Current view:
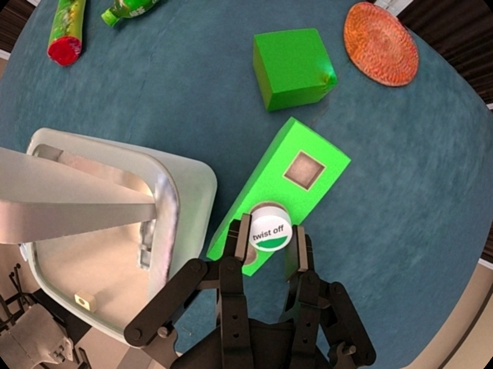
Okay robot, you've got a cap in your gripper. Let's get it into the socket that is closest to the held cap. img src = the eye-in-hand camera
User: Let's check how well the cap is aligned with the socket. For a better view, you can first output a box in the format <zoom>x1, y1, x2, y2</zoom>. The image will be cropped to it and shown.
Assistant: <zoom>190, 150, 310, 270</zoom>
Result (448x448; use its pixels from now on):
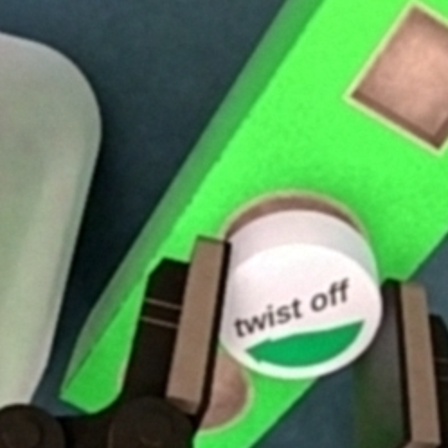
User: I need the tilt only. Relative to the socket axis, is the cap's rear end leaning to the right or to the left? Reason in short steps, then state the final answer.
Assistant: Leading end at [295, 280]
10 mm back along its center line: [297, 310]
If it were straight, that would be at [295, 311]
The difference has a component of 2.3 px to the right
At about 5.25 px/mm, that's 2.3 / 5.25 = 0.4 mm
Its rear end leans asin(0.4 / 10) = 2° that way, so its leading end points to the left
Answer: Right
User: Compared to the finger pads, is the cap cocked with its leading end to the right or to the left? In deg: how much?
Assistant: 0°
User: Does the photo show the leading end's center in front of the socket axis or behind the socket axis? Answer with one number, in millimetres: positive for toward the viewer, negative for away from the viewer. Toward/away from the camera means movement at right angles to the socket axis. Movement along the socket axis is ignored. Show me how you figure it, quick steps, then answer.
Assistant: Leading end at [295, 280], socket at [292, 257]
Gap along the axis ≈ 26.8 mm
Pushed straight in, it lands at [294, 211]
Its miss has a component of 46.3 px toward the viewer
Scale that way ≈ 3.53 px/mm
Offset = 46.3 / 3.53 = 13.1 mm
Answer: 13.1
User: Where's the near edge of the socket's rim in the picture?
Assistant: [292, 196]
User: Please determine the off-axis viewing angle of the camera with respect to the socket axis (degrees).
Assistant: 35
